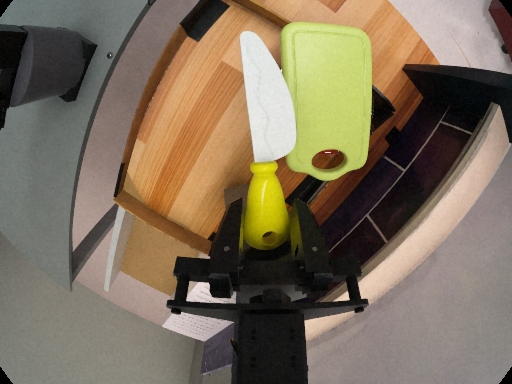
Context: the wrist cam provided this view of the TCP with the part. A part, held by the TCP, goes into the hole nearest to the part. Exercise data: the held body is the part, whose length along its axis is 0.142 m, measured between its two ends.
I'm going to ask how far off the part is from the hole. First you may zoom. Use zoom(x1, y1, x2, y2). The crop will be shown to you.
zoom(120, 30, 380, 290)
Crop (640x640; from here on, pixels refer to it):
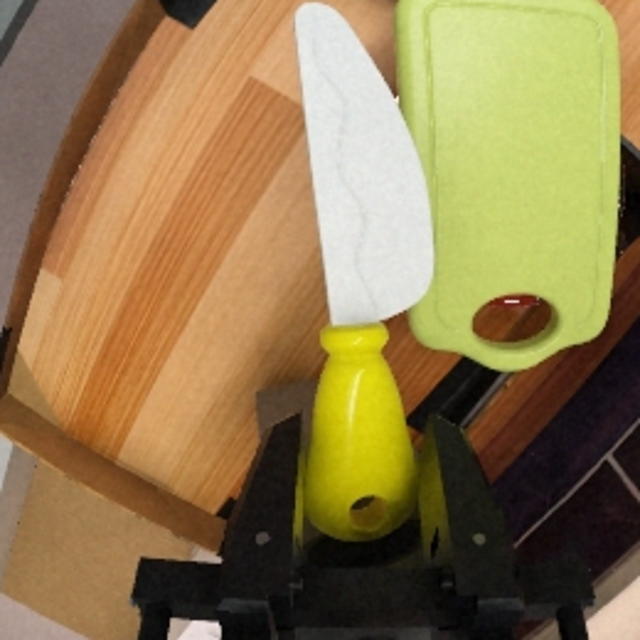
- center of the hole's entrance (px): (363, 545)
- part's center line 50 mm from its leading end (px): (357, 362)
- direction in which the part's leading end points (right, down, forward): [0.05, 0.96, 0.28]
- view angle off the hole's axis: 46.1 degrees
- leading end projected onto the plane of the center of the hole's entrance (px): (364, 541)
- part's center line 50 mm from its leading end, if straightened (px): (337, 378)
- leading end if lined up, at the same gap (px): (362, 541)
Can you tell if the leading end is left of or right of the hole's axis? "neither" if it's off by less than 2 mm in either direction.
neither
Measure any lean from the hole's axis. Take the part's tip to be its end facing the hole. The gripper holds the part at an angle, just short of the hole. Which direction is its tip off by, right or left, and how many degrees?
Left, 6.5 degrees
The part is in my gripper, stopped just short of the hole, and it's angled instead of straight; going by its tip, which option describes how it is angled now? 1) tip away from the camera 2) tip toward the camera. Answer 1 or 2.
2
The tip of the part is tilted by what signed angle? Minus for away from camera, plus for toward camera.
+11.1°
